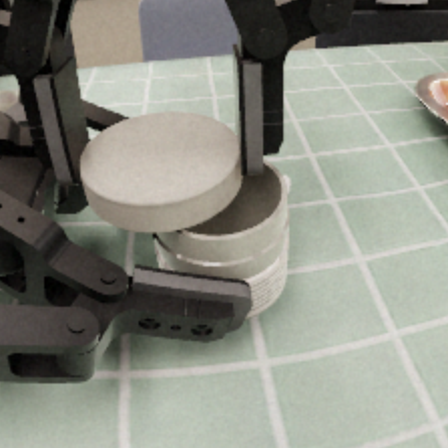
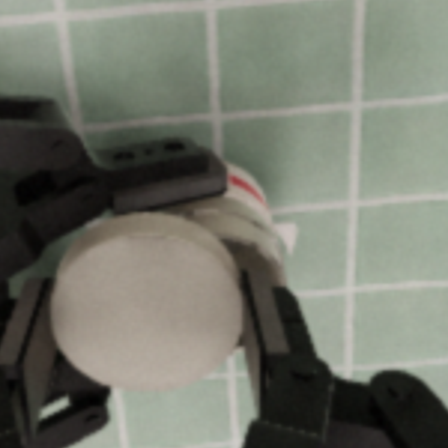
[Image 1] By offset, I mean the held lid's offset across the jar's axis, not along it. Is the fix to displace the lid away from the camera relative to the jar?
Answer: No

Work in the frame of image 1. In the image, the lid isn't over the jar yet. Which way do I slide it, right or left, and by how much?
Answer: Right, 18 mm
